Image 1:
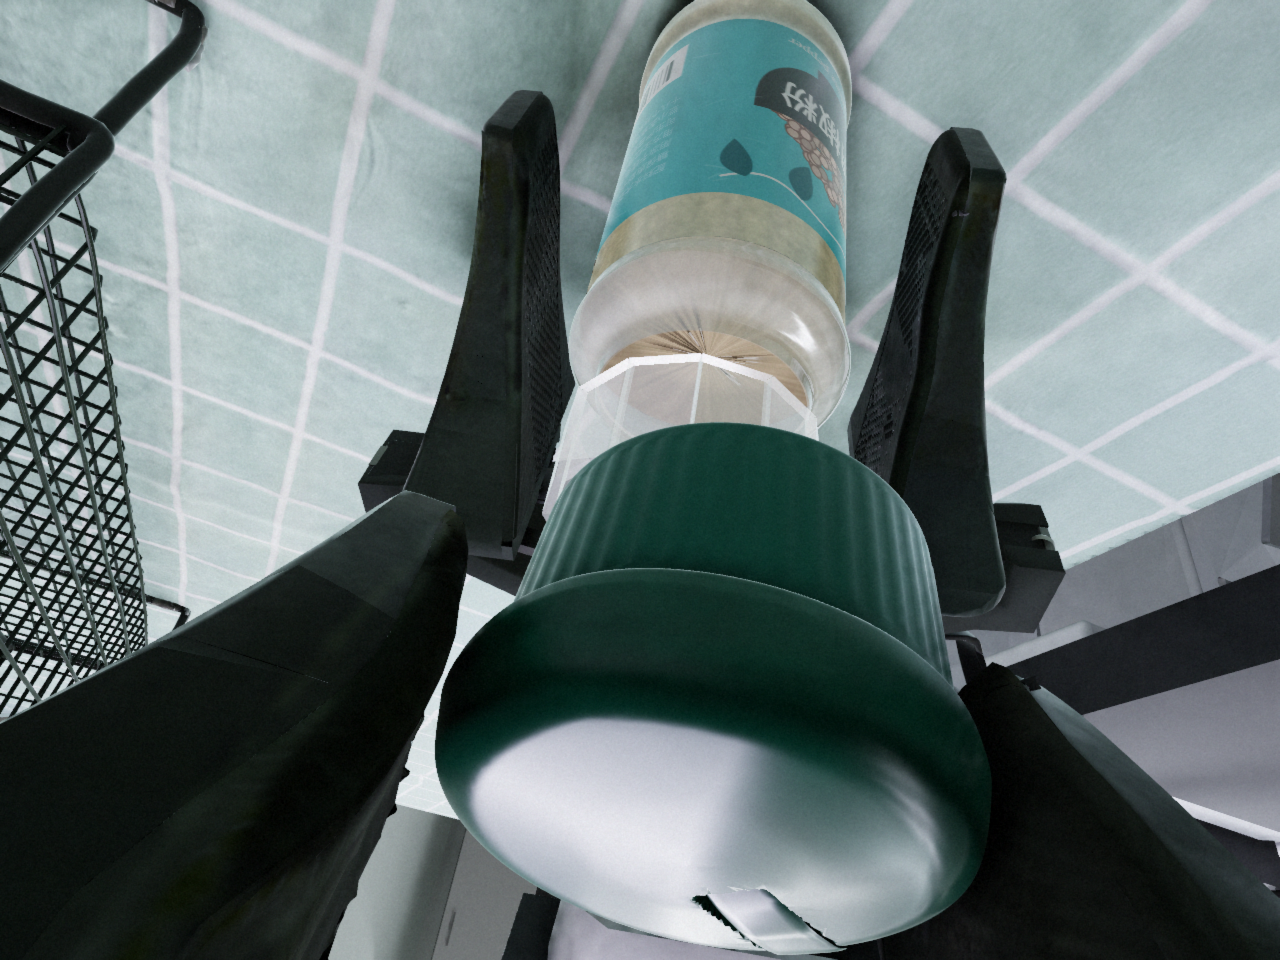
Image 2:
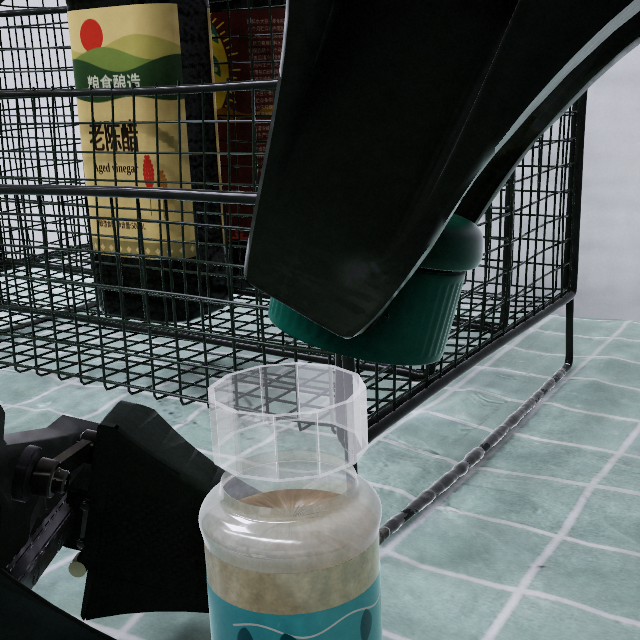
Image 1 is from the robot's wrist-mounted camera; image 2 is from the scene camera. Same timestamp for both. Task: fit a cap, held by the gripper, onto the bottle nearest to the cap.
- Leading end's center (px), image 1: (730, 576)
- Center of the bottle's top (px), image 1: (677, 533)
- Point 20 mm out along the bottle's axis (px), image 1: (651, 705)
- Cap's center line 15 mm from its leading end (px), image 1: (711, 724)
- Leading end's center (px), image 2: (355, 333)
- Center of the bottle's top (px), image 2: (285, 386)
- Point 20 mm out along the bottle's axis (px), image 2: (280, 287)
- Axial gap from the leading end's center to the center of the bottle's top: 12.4 mm
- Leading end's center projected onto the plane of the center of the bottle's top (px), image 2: (357, 396)
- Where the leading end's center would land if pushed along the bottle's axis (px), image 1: (741, 463)
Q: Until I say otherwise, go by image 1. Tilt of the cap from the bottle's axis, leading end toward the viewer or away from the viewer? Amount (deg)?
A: 15 deg away
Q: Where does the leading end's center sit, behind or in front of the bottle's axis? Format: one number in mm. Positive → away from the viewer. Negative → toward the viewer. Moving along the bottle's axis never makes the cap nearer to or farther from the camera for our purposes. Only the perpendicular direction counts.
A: -14.4
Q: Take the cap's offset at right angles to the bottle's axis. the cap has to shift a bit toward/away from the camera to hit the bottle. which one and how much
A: away, 14.4 mm
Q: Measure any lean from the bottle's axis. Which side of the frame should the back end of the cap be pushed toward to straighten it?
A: Right
